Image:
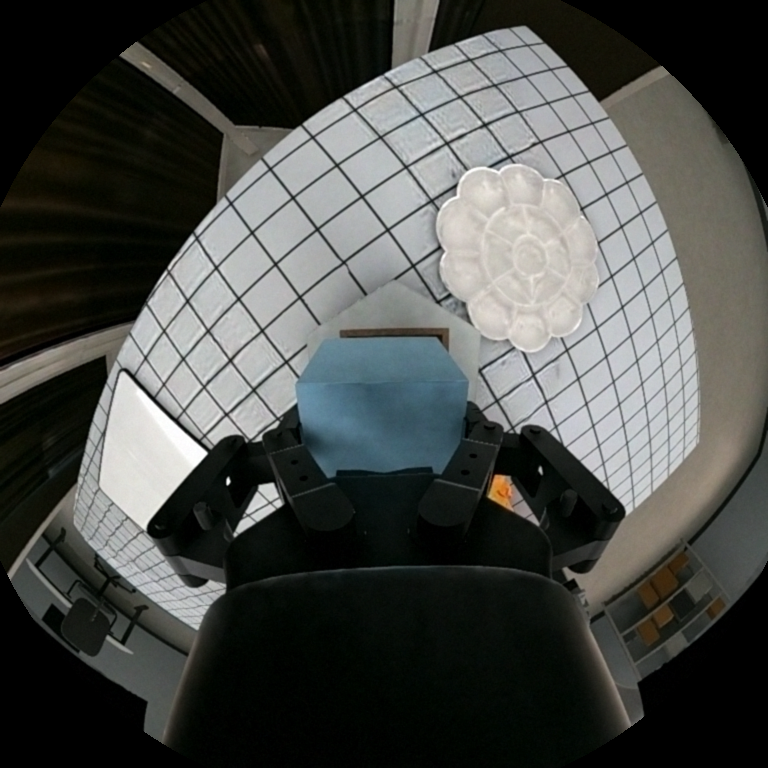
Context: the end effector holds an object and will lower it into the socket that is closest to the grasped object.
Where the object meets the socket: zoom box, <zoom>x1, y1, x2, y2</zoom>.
<zoom>300, 290, 550, 540</zoom>
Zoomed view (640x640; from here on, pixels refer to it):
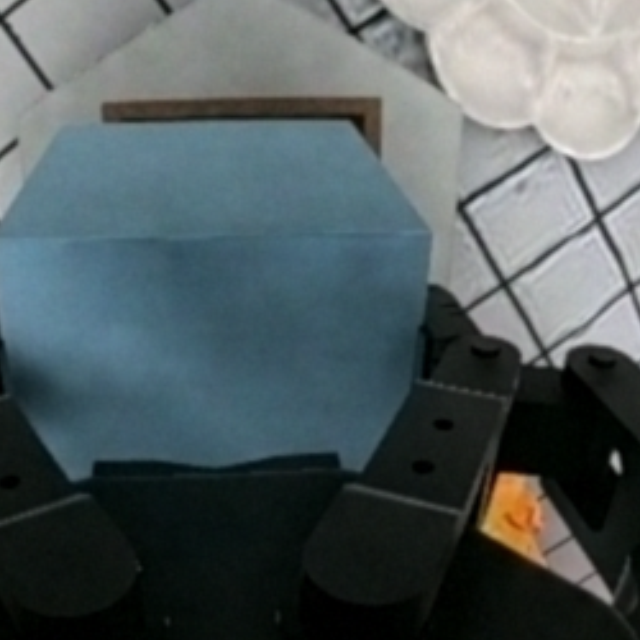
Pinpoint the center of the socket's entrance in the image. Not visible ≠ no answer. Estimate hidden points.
(244, 232)
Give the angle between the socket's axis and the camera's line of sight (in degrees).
19°
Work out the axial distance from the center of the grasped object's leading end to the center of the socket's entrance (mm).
36.7 mm
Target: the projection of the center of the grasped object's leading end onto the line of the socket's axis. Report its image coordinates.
(251, 277)
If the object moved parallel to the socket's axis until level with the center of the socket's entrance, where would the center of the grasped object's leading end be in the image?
(207, 210)
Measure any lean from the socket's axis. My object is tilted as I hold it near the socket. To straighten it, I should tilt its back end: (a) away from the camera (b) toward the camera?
b
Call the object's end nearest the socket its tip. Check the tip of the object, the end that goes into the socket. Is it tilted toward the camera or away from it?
Toward the camera
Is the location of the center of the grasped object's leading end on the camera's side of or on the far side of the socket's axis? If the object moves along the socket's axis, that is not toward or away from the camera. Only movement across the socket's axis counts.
camera's side
